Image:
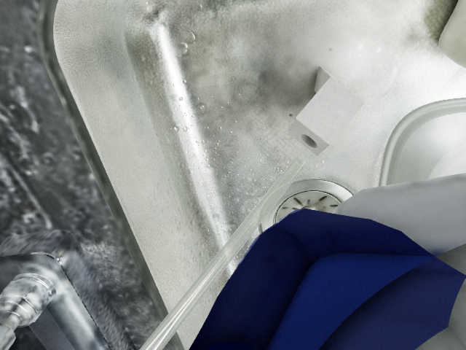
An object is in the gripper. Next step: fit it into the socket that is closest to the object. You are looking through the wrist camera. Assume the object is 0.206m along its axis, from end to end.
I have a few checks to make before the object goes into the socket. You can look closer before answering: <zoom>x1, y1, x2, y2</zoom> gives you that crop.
<zoom>260, 110, 360, 210</zoom>
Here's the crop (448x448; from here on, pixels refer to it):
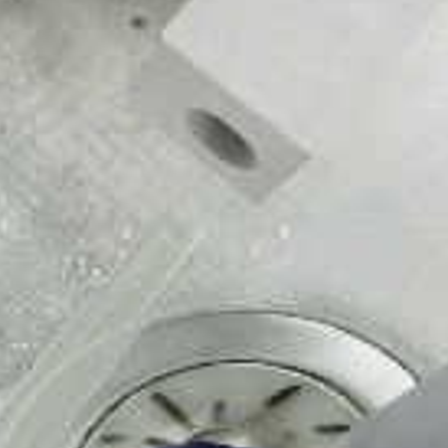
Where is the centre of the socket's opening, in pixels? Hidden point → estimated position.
[220, 139]
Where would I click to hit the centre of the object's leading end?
[182, 229]
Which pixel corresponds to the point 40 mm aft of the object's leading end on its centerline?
[49, 397]
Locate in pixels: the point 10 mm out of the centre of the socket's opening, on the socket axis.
[184, 182]
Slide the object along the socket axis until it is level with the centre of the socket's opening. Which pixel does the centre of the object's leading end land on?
[243, 157]
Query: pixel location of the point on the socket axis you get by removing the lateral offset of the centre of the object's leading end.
[159, 211]
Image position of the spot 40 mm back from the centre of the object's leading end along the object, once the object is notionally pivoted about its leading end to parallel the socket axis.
[33, 408]
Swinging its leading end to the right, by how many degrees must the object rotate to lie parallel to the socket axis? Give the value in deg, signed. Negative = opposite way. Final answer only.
+1
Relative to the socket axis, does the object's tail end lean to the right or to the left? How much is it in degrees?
right, 1°
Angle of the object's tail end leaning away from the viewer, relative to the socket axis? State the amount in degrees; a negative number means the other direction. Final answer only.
-16
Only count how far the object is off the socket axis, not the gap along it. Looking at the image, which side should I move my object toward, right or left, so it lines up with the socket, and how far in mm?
Left, 5.0 mm
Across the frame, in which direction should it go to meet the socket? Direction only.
left
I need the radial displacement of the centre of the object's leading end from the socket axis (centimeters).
0.50 cm
